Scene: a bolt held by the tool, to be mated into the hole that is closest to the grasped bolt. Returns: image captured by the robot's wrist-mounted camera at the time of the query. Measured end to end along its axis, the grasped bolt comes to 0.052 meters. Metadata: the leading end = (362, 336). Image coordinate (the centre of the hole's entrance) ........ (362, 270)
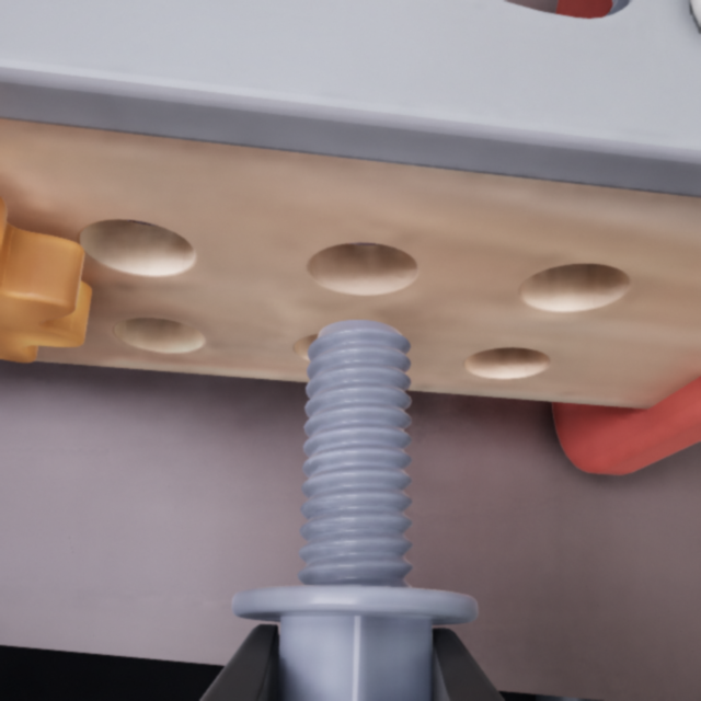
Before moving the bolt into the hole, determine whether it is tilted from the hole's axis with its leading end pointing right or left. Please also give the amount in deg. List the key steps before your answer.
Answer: Leading end at (362, 336)
50 mm back along its center line: (356, 688)
If it were straight, that would be at (351, 688)
The difference has a component of 5.5 px right
At about 7.69 px/mm, that's 5.5 / 7.69 = 0.7 mm
Its rear end leans asin(0.7 / 50) = 1° that way, so its leading end points left
Answer: left, 1°
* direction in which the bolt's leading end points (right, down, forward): [0.02, -0.92, 0.38]
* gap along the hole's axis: 10.7 mm
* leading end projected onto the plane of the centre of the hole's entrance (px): (364, 275)
